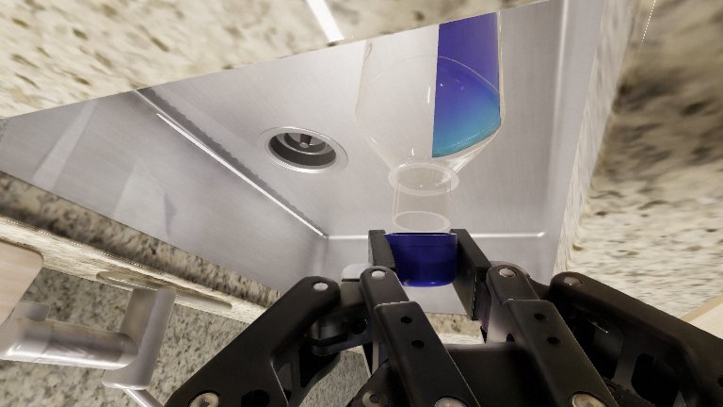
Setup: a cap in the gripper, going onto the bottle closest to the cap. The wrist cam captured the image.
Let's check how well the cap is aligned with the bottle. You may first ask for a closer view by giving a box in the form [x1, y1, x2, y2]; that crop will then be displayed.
[370, 170, 500, 300]
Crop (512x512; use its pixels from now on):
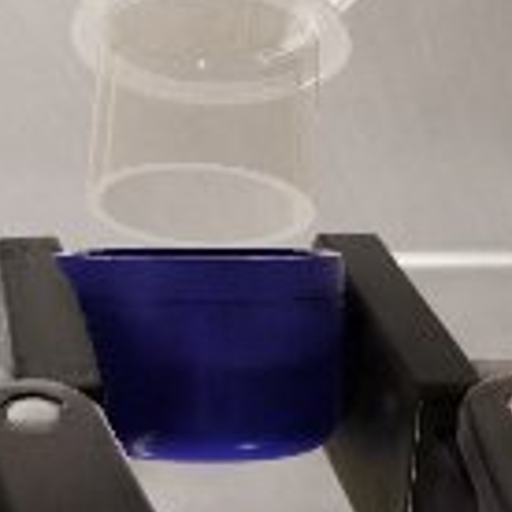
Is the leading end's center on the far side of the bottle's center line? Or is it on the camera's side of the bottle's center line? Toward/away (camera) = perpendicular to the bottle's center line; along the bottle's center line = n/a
camera's side
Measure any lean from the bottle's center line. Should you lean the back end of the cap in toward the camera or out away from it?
toward
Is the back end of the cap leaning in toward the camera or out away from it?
away
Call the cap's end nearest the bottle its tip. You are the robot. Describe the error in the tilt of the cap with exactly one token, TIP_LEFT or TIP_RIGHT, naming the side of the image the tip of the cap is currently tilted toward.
TIP_LEFT
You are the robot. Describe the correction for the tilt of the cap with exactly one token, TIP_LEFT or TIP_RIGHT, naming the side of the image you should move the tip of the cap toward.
TIP_RIGHT
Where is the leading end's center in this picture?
[195, 252]
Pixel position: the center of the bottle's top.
[198, 208]
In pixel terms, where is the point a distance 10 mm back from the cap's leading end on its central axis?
[197, 348]
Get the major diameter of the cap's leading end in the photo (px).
290
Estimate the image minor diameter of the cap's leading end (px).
12
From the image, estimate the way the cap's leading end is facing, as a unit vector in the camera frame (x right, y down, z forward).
[-0.01, -1.00, 0.04]
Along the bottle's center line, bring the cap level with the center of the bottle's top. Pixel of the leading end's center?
[200, 183]
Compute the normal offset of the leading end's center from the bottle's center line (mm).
7
